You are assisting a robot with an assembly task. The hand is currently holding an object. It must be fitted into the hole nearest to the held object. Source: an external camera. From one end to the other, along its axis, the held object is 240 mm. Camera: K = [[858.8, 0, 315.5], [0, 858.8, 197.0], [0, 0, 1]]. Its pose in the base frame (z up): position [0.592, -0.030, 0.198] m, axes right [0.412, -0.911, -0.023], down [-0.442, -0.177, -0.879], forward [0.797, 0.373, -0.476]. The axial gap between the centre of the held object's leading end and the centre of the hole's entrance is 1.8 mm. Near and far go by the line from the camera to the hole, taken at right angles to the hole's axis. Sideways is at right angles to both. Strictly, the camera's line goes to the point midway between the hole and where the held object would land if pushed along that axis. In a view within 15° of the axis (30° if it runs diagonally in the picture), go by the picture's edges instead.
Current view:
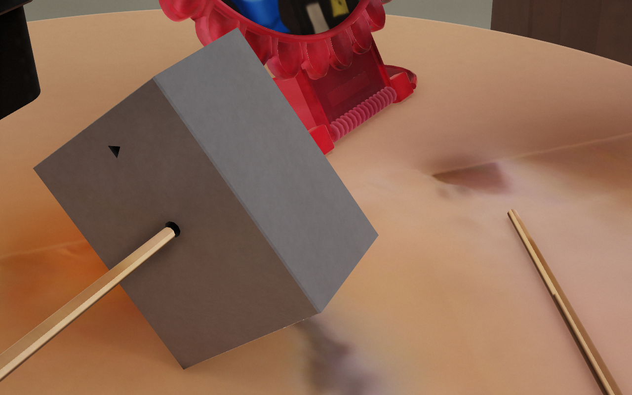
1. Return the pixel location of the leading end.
(169, 233)
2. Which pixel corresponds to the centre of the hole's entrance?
(172, 229)
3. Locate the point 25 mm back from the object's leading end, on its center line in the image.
(117, 274)
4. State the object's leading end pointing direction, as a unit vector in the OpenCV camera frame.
[0.40, -0.40, 0.83]
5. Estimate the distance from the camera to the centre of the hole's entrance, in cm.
24.8 cm
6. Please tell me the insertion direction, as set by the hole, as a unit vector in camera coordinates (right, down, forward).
[0.41, -0.44, 0.80]
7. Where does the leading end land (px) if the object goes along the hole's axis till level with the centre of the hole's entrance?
(172, 230)
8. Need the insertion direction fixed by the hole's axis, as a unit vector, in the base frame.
[1.00, 0.00, 0.00]
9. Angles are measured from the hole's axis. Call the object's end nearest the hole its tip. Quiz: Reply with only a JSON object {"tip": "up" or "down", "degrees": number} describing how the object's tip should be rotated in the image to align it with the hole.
{"tip": "up", "degrees": 1.6}
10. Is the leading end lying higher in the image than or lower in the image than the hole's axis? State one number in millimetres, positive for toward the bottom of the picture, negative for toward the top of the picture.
0
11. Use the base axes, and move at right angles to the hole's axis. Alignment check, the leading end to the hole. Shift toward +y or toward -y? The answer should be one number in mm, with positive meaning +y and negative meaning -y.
0
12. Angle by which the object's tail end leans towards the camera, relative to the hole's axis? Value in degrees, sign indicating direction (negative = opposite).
3.0
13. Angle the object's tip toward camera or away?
toward
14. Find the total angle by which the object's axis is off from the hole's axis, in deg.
3.4
